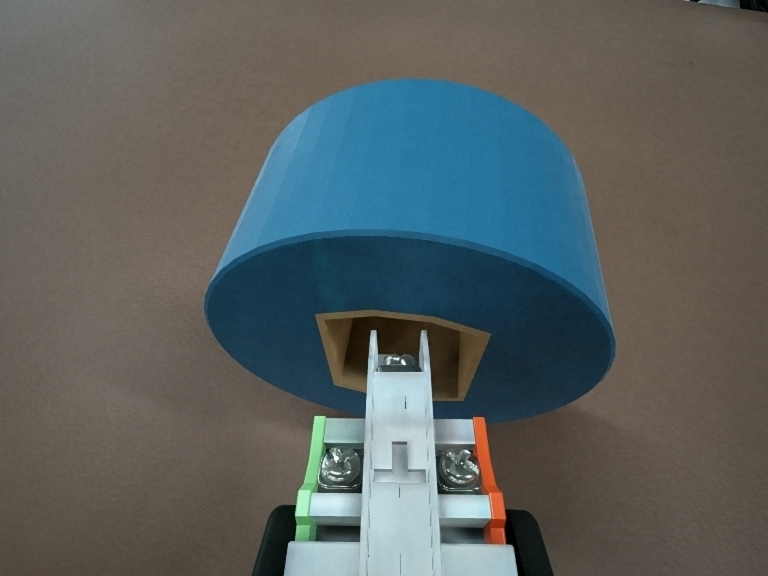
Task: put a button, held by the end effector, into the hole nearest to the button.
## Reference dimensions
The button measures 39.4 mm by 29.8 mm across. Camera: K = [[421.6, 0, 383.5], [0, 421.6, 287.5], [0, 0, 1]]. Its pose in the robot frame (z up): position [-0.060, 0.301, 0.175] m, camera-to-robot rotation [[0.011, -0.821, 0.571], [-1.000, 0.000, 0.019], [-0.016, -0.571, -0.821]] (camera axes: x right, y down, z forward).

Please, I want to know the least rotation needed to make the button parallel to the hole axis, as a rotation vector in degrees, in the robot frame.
[0, -4, -7]
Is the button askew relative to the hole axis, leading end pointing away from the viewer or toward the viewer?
Away
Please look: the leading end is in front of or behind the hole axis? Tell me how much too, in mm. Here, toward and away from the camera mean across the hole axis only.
In front, 8.5 mm
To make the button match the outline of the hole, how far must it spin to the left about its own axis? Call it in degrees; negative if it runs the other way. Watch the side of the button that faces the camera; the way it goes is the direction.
-1
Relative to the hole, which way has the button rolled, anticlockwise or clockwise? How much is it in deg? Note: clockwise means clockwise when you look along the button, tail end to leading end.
Anticlockwise, 1 deg
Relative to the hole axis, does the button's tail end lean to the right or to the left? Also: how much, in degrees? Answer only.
Right, 6 deg
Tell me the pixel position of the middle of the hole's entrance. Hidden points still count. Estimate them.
[399, 363]
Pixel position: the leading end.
[398, 369]
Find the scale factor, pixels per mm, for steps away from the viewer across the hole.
1.8
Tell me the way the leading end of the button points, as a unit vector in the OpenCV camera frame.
[0.02, -0.78, 0.63]
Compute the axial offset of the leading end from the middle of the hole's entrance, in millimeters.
5.2 mm
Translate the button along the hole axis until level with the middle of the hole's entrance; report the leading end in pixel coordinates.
[401, 347]
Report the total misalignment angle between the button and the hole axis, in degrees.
8 deg
